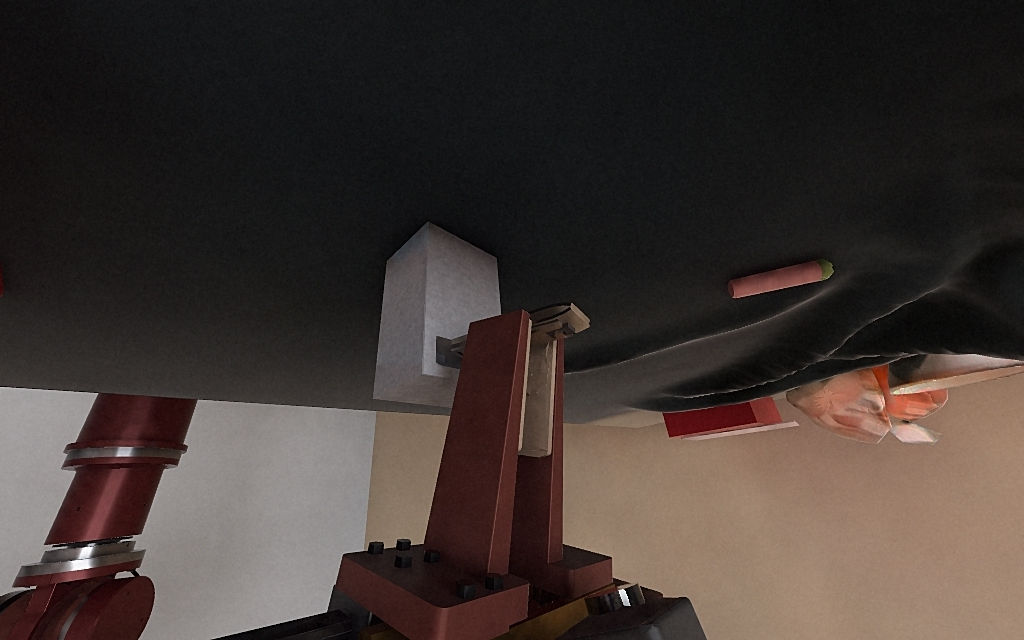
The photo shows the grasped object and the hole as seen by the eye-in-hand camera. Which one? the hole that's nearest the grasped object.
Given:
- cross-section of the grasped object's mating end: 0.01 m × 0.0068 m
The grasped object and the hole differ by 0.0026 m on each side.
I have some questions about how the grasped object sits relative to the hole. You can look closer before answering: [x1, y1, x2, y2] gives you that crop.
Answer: [390, 310, 490, 410]
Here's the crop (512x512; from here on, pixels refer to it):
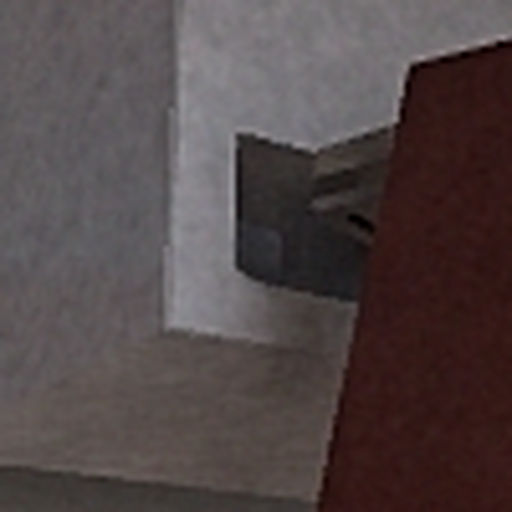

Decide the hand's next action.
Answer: Tilt the grasped object's rear end 9° toward the top of the picture, pivoting on its leading end. Twist it 10° anticlockwise, as seen from its rear end. Then push it straight in.

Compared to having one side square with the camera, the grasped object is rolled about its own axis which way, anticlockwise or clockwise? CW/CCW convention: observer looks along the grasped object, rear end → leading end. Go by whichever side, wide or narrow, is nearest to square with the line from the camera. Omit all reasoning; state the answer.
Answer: Clockwise

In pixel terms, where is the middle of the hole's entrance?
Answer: [316, 222]

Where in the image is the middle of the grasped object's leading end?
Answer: [352, 206]

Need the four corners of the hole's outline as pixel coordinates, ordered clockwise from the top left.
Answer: [236, 130], [390, 173], [394, 311], [233, 277]

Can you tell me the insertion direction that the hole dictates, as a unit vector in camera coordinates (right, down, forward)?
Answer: [-0.71, 0.37, 0.60]

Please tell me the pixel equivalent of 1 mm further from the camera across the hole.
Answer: 9.6

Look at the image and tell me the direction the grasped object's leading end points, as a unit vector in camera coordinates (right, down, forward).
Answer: [-0.77, 0.23, 0.59]

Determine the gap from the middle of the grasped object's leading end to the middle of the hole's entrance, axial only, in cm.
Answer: 0.45 cm

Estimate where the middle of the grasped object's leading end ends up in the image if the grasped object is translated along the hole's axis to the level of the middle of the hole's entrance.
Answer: [317, 224]

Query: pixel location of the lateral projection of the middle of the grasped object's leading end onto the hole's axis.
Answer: [351, 204]
